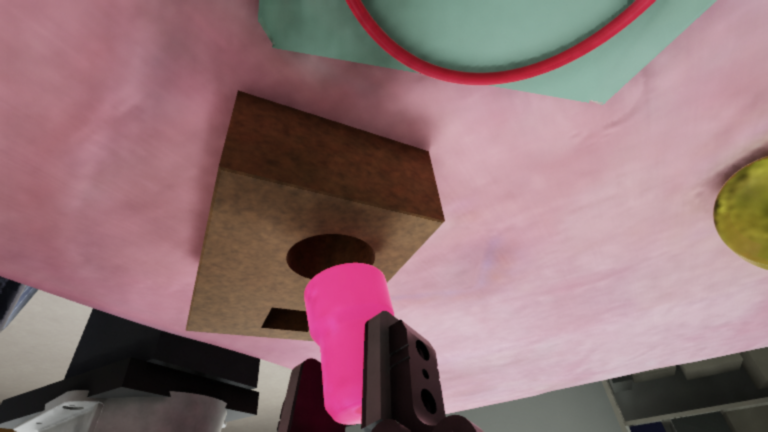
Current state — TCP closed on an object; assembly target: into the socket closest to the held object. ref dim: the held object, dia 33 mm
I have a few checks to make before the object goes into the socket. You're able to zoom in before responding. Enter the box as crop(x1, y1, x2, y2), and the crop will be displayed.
crop(240, 170, 470, 400)
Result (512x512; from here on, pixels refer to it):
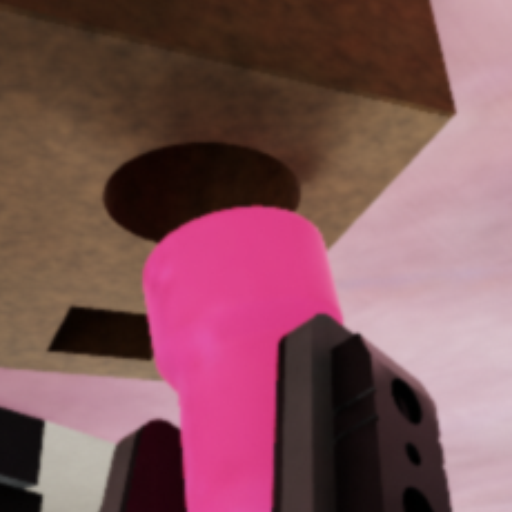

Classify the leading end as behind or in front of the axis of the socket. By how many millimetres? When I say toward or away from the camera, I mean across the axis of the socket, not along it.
in front, 7 mm

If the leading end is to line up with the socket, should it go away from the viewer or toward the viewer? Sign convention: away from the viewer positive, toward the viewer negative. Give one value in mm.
7

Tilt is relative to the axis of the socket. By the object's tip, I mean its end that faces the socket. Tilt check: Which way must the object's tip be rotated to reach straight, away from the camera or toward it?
The tip must be rotated 5° toward the camera.

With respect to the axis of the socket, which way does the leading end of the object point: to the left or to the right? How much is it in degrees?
left, 8°

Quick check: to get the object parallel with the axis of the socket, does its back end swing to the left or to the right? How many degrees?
left, 8°

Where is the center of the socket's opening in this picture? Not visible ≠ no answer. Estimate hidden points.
(203, 199)

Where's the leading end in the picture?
(233, 256)

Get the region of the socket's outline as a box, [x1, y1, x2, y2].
[102, 142, 301, 247]

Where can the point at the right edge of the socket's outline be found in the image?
(301, 196)

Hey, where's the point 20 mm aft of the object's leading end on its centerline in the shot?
(254, 357)

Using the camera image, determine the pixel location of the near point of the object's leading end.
(232, 203)

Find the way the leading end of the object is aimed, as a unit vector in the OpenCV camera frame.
[-0.24, -0.72, 0.65]

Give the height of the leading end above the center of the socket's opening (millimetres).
16 mm

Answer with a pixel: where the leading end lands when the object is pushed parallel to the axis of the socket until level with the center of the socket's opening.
(231, 180)
